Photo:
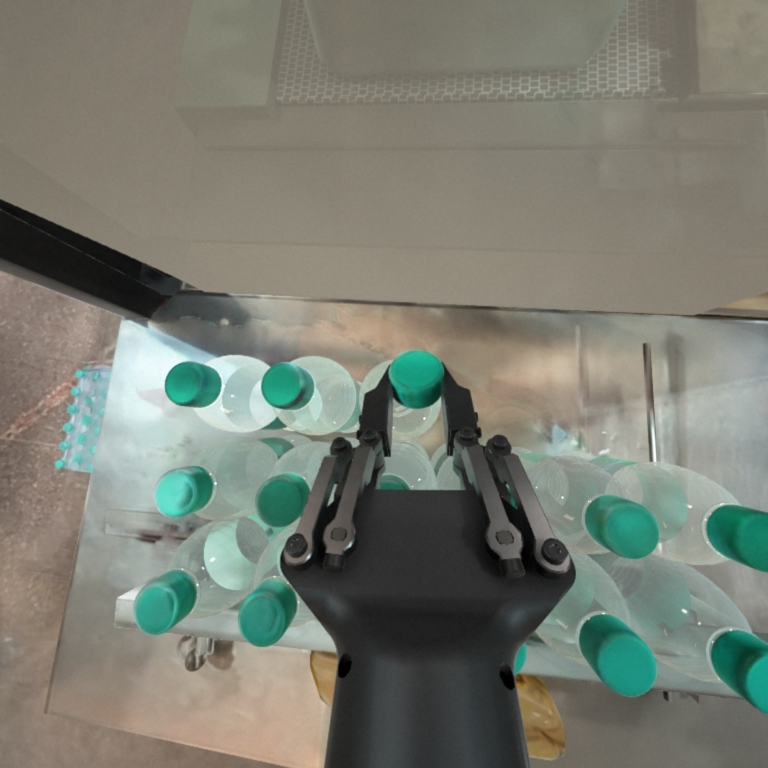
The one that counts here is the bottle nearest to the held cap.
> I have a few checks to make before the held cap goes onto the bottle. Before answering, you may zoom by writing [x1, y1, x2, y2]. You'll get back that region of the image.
[360, 330, 500, 470]
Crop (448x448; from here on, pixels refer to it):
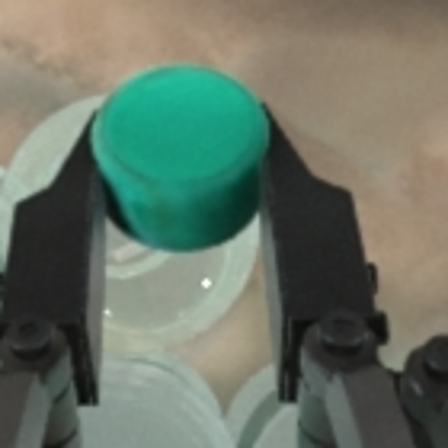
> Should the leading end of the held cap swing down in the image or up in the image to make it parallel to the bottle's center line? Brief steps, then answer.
Leading end at [181, 185]
10 mm back along its center line: [180, 150]
If it were straight, that would be at [181, 178]
The difference has a component of 28.4 px up in the image
At about 5.6 px/mm, that's 28.4 / 5.6 = 5.1 mm
Its top leans asin(5.1 / 10) = 31° that way, so its leading end points down in the image
Answer: Up
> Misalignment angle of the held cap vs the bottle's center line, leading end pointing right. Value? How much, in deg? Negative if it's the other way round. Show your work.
Leading end at [181, 185]
10 mm back along its center line: [180, 150]
If it were straight, that would be at [181, 178]
The difference has a component of 1.3 px left
At about 5.69 px/mm, that's 1.3 / 5.69 = 0.2 mm
Its top leans asin(0.2 / 10) = 1° that way, so its leading end points right
Answer: 1
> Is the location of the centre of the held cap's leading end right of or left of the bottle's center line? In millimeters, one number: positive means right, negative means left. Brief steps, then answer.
Leading end at [181, 185], bottle at [111, 192]
Gap along the axis ≈ 8.7 mm
Pushed straight on, it lands at [181, 190]
Its miss has a component of 69.9 px right
Scale that way ≈ 5.15 px/mm
Offset = 69.9 / 5.15 = 13.6 mm
Answer: 13.6
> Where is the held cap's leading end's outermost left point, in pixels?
[98, 187]
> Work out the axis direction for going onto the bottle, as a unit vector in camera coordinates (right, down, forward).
[0.10, 0.14, 0.99]
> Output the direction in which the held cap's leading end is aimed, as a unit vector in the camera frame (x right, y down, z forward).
[0.11, 0.62, 0.78]
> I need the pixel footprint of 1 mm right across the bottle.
5.1
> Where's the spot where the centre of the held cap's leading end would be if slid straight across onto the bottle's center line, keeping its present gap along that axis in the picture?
[108, 187]
